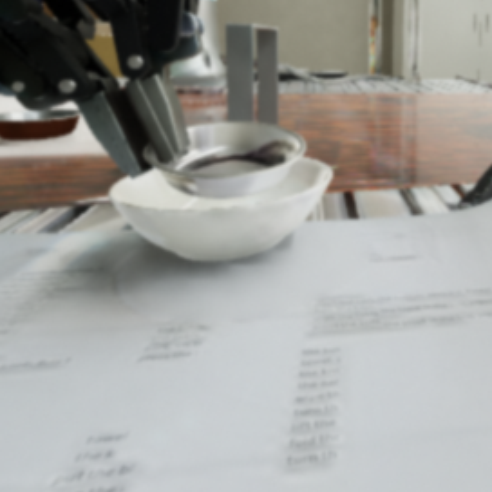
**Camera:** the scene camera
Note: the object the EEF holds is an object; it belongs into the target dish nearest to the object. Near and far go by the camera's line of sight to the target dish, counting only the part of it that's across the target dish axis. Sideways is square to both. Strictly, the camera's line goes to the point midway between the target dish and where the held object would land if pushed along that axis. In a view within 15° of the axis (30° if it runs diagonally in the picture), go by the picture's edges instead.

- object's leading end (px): (230, 176)
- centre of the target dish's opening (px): (230, 177)
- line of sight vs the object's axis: 65°
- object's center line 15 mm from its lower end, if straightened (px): (229, 144)
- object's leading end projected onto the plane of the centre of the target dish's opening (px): (230, 193)
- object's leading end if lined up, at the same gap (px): (230, 162)

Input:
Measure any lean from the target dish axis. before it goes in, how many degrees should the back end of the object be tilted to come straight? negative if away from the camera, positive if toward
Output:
-10°

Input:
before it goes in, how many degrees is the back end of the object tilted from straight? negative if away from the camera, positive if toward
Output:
+10°

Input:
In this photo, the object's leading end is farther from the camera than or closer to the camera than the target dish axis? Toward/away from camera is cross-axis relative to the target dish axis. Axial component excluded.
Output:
closer

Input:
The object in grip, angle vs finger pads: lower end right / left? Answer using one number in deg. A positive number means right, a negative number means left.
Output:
-25
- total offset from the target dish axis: 26.5 mm
